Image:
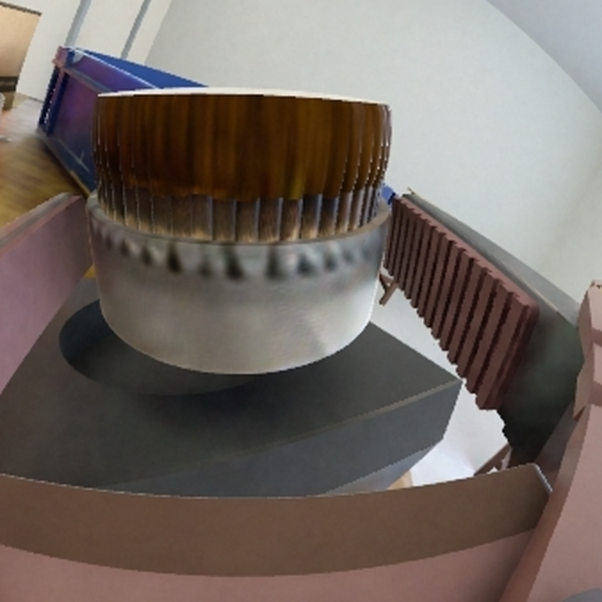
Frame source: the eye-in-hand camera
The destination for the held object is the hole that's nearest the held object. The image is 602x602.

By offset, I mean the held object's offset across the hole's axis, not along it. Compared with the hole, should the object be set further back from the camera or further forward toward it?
Further back
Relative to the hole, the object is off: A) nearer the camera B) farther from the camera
A
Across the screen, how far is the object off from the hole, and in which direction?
19 mm to the right
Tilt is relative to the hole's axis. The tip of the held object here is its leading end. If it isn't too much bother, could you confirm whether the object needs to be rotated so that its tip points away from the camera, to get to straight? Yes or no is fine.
No
